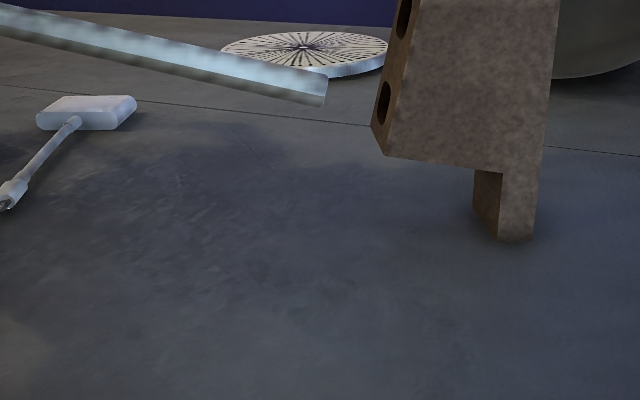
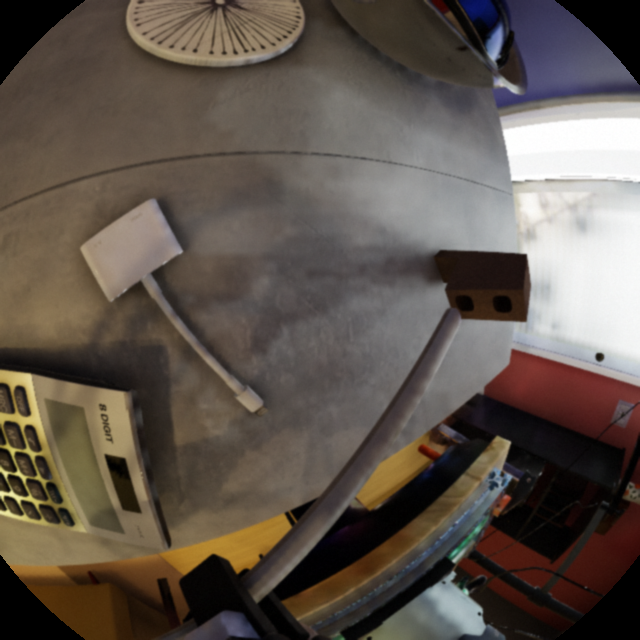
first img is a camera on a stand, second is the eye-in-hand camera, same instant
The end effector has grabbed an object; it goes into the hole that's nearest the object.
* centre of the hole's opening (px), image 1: [383, 103]
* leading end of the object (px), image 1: [326, 92]
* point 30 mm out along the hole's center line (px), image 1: [277, 86]
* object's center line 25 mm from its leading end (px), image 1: [238, 75]
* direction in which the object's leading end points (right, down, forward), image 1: [0.98, 0.19, 0.03]
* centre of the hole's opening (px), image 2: [464, 303]
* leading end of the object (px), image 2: [454, 315]
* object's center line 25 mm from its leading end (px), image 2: [437, 344]
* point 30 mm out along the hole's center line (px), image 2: [449, 340]
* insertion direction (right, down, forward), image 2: [0.57, -0.70, 0.43]
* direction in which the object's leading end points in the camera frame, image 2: [0.64, -0.60, 0.49]
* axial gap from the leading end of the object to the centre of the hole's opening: 15.6 mm
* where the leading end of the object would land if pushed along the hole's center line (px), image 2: [461, 296]
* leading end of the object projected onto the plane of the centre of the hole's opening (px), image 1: [379, 100]
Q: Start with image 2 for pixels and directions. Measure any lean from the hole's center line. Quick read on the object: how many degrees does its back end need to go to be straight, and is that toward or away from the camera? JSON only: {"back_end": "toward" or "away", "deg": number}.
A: {"back_end": "away", "deg": 7}
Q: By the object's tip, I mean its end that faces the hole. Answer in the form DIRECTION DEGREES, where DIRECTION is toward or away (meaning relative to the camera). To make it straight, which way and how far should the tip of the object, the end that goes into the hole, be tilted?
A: toward 7
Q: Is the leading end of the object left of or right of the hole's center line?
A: left
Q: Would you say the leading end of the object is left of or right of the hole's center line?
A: left
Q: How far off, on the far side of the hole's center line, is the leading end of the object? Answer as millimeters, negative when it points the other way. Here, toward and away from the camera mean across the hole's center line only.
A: -4.2
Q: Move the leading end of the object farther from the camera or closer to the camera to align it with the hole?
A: farther
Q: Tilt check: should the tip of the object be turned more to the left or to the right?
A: left
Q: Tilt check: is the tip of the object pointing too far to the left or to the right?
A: right
